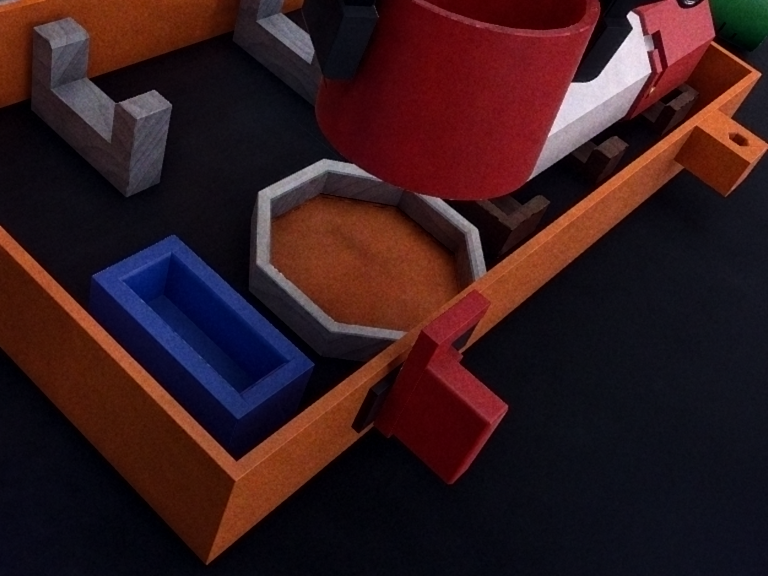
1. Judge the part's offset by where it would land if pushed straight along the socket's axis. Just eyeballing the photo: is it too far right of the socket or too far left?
It's too far right.

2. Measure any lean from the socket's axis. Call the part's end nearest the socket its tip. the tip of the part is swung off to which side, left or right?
right

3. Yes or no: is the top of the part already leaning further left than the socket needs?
yes

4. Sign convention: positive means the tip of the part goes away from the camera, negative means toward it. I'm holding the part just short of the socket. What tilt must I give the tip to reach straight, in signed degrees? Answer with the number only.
4

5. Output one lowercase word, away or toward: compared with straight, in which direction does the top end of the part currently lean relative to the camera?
away
